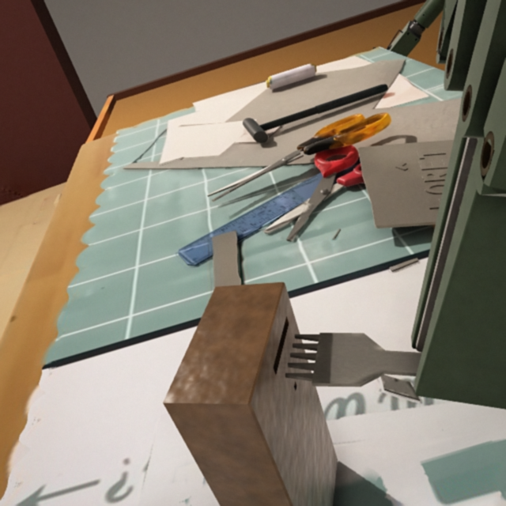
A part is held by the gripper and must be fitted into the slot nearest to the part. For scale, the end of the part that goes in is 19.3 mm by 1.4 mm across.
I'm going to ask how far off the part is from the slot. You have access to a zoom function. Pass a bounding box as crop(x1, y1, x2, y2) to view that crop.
crop(220, 210, 440, 430)
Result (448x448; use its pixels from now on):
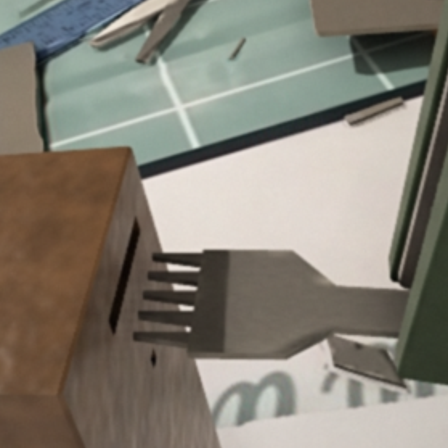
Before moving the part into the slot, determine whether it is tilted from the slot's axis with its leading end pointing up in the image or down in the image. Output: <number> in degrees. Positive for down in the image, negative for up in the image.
-5
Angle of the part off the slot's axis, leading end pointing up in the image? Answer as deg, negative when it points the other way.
+5
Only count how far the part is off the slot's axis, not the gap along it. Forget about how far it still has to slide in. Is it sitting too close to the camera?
No
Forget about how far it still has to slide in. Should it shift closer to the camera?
Yes
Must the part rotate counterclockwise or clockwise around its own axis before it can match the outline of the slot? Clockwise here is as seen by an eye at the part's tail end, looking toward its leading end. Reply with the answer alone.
clockwise
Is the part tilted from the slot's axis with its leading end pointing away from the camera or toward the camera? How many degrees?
7° toward
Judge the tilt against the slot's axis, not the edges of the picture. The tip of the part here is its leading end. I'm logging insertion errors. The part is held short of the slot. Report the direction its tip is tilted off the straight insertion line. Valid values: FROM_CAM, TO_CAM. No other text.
TO_CAM
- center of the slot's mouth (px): (125, 273)
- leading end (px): (140, 295)
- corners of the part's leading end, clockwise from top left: (148, 252), (148, 257), (133, 341), (132, 336)
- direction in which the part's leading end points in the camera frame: [-0.97, -0.01, 0.25]
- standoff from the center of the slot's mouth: 1.5 mm
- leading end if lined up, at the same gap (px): (135, 272)
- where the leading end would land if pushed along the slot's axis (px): (131, 295)
